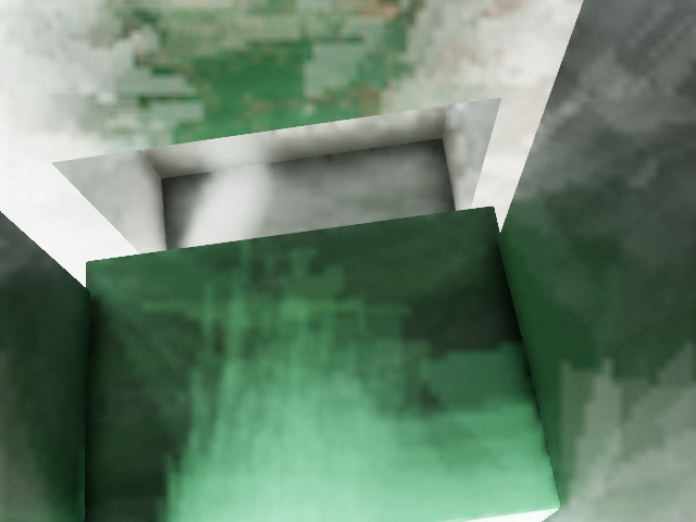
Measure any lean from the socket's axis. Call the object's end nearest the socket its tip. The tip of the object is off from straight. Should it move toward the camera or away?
toward
